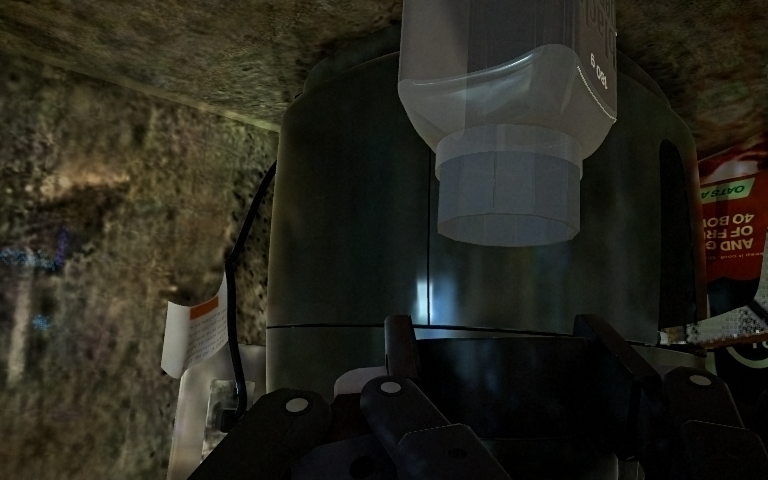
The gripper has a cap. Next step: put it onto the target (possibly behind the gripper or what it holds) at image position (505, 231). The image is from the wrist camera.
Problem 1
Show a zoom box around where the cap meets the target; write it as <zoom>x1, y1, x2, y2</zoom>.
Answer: <zoom>260, 20, 720, 480</zoom>
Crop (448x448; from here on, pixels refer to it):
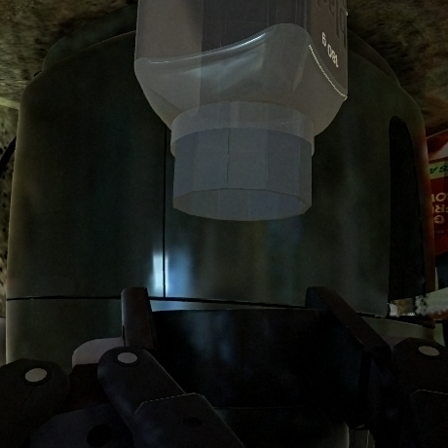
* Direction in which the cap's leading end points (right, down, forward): [-0.02, -0.98, 0.21]
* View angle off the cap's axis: 88°
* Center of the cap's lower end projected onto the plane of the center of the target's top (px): (235, 196)
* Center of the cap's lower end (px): (231, 310)
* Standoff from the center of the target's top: 32.0 mm
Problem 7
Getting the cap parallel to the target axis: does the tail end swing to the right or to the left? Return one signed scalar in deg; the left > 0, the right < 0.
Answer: 5
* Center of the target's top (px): (239, 206)
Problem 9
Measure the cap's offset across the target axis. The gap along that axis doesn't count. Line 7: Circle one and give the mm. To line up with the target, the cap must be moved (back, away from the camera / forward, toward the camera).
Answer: Back, away from the camera, 11.6 mm
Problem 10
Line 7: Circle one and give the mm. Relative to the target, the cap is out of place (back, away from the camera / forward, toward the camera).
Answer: Forward, toward the camera, 11.6 mm
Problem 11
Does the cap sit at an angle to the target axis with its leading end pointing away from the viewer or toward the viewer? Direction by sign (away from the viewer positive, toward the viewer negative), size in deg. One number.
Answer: -1
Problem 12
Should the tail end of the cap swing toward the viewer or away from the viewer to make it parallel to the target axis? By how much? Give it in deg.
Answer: 1° toward
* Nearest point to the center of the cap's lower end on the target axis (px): (236, 313)
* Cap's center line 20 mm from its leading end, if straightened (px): (229, 387)
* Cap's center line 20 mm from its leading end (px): (235, 387)
